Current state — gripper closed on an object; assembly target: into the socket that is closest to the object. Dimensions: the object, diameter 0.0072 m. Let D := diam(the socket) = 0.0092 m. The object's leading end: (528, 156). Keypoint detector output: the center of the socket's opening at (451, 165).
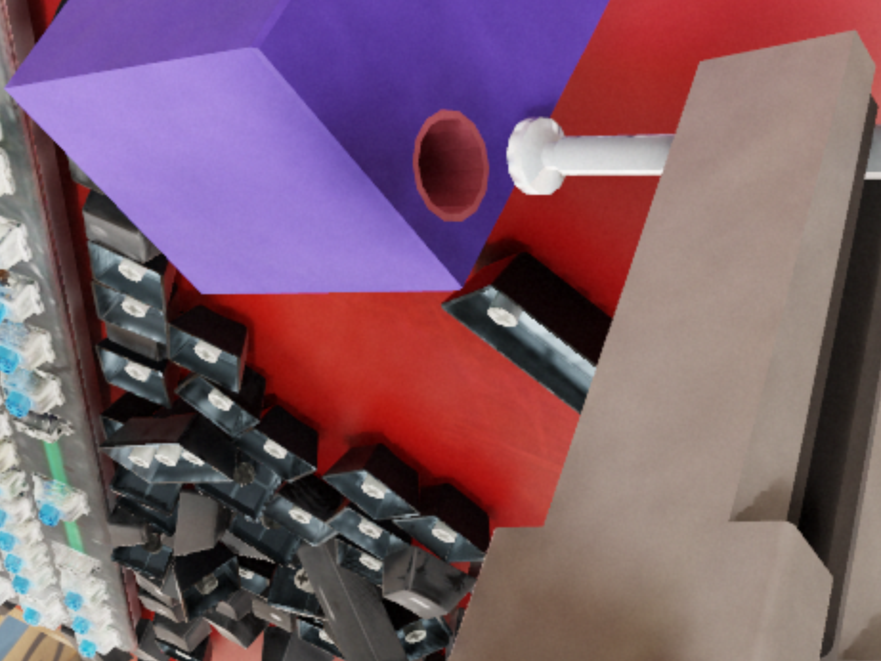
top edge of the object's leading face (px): (526, 117)
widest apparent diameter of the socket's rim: 96 px
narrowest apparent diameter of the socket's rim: 64 px
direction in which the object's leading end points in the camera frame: [-0.69, 0.02, 0.72]
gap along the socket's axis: 7 mm
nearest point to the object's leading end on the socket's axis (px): (504, 161)
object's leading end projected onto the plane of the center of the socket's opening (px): (475, 160)

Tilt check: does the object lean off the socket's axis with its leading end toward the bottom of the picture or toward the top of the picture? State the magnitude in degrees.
up, 3 deg

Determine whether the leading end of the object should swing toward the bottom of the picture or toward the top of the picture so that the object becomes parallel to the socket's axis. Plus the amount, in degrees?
down, 3 deg

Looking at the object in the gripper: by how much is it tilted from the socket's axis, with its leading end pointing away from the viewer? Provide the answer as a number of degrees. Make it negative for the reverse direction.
0

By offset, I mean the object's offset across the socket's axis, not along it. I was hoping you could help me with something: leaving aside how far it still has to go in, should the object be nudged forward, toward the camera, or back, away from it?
forward

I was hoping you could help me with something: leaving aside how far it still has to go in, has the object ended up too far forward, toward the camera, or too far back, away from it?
back
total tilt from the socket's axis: 3 deg
